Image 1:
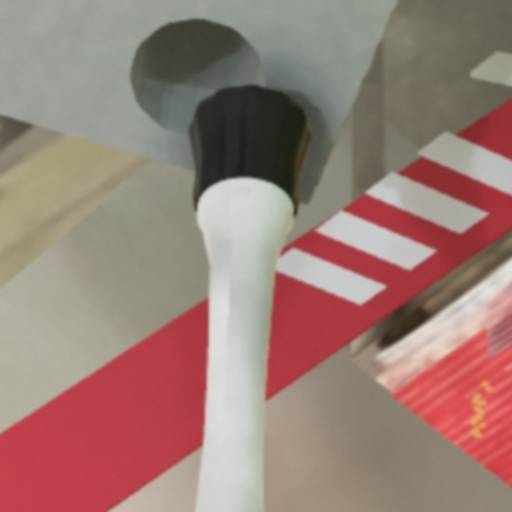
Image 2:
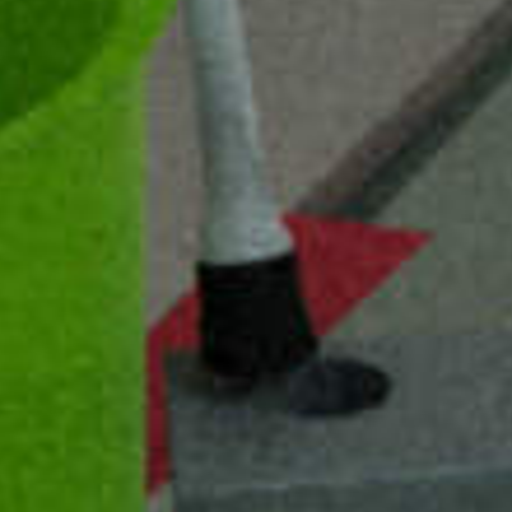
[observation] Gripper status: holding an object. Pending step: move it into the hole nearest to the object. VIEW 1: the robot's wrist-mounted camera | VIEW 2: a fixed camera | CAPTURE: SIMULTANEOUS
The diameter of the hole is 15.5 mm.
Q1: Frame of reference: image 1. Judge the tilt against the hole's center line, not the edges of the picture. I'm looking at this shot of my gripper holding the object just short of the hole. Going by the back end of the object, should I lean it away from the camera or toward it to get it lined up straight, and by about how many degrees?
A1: Toward the camera, 13.8°
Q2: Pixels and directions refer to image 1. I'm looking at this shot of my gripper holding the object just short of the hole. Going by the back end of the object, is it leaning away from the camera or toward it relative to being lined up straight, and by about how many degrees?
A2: Away from the camera, 13.8°
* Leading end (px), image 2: [260, 361]
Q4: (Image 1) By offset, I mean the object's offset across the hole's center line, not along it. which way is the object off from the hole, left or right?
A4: right
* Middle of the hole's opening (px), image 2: [324, 387]
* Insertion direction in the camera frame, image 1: [0.05, -0.68, 0.73]
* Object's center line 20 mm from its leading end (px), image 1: [243, 259]
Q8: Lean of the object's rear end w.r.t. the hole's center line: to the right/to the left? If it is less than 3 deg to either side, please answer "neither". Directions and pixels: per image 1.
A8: neither
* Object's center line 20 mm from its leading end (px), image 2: [236, 191]
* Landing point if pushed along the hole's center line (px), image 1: [251, 110]
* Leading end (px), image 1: [250, 124]
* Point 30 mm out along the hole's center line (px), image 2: [314, 146]
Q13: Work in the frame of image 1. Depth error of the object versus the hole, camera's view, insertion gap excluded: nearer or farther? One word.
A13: farther
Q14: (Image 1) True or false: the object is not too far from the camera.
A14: False
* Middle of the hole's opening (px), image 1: [197, 79]
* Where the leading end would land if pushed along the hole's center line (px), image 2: [261, 384]
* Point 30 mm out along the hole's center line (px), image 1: [178, 234]
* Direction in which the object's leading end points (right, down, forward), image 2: [0.10, 0.95, 0.29]
